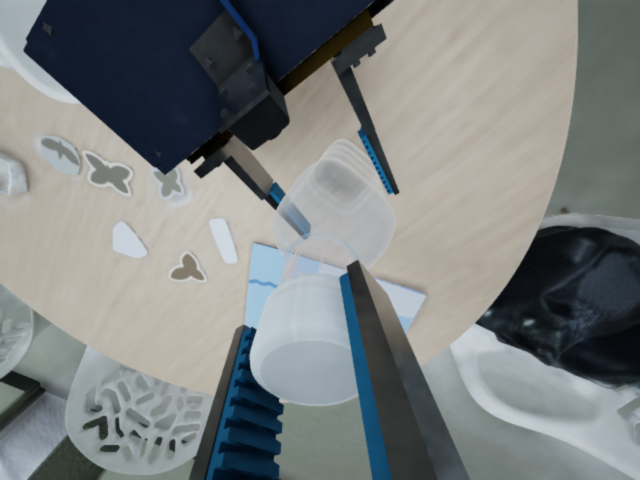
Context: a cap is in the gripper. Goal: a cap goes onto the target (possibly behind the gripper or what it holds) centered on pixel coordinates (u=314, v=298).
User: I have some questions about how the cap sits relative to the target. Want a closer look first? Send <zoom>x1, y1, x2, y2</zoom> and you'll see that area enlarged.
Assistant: <zoom>190, 190, 390, 390</zoom>
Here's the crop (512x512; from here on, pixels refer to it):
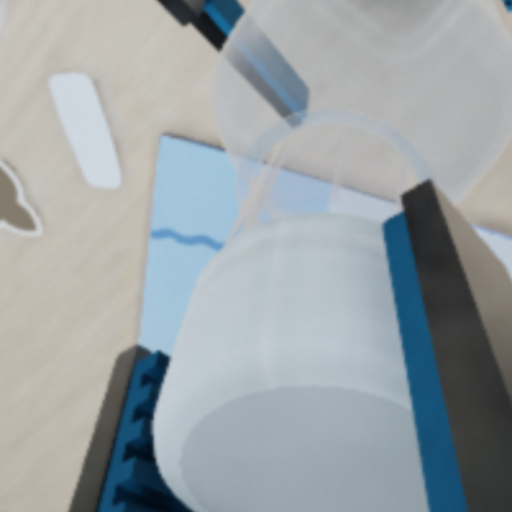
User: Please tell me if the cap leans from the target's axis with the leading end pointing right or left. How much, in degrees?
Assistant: left, 7°
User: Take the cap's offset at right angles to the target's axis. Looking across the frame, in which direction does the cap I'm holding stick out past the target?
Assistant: To the right.
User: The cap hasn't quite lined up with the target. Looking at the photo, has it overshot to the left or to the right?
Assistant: It has overshot to the right.
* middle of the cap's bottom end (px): [325, 305]
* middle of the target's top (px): [317, 277]
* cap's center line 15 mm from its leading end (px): [320, 411]
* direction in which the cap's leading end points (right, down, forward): [0.03, -0.48, 0.88]
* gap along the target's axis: 5.0 mm
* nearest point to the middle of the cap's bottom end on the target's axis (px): [311, 304]
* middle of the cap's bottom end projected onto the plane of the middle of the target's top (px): [331, 278]
